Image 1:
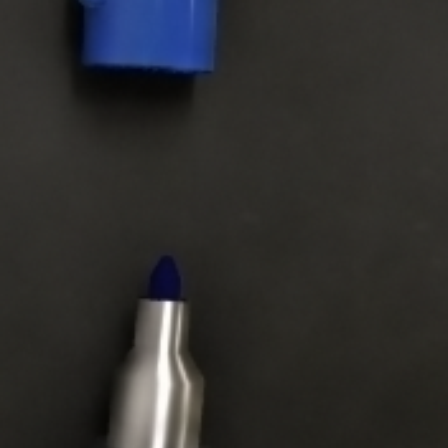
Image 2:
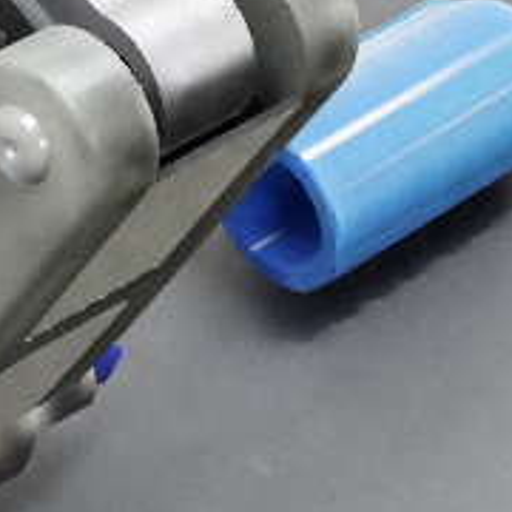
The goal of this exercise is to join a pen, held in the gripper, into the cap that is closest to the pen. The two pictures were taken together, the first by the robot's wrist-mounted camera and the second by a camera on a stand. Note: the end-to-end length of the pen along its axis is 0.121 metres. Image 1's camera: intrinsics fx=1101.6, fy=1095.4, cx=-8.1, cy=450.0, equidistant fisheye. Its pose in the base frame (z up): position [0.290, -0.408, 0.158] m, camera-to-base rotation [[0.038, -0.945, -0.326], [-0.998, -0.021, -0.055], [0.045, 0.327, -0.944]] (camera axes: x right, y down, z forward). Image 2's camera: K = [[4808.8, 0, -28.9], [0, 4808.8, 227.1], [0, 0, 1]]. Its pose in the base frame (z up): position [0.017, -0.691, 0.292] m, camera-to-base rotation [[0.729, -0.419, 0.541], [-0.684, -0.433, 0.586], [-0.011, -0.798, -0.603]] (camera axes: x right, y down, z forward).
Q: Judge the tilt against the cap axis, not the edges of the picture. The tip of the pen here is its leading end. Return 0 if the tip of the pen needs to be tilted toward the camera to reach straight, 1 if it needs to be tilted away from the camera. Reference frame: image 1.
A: 0

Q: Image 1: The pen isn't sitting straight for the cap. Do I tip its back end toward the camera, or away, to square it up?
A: Away

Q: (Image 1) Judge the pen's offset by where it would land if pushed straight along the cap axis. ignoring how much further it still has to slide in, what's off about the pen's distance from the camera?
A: it's too far

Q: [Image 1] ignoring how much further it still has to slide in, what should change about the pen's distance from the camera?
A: make it closer
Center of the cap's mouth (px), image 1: (147, 69)
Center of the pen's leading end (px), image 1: (167, 254)
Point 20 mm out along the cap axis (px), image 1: (139, 214)
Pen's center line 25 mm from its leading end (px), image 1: (154, 429)
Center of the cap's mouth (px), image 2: (272, 211)
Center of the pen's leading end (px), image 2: (118, 349)
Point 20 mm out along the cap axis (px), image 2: (126, 298)
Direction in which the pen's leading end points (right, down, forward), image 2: [0.74, -0.33, 0.59]
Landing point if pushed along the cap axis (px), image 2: (305, 236)
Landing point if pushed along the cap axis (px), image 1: (178, 71)
